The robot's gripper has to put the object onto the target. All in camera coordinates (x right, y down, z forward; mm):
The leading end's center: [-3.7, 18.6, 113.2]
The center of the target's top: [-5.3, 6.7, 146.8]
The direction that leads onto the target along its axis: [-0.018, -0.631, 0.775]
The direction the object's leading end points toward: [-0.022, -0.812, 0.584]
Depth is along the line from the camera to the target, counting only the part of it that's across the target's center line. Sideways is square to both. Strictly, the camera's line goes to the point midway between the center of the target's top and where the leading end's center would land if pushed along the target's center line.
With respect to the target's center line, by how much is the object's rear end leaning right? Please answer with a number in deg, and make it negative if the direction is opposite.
1
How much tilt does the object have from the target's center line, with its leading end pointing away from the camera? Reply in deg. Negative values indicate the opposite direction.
-15
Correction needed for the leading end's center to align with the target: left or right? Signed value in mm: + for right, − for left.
-0.6
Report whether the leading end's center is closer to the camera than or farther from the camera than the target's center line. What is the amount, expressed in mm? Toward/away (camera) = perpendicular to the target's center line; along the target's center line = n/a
closer, 12.1 mm
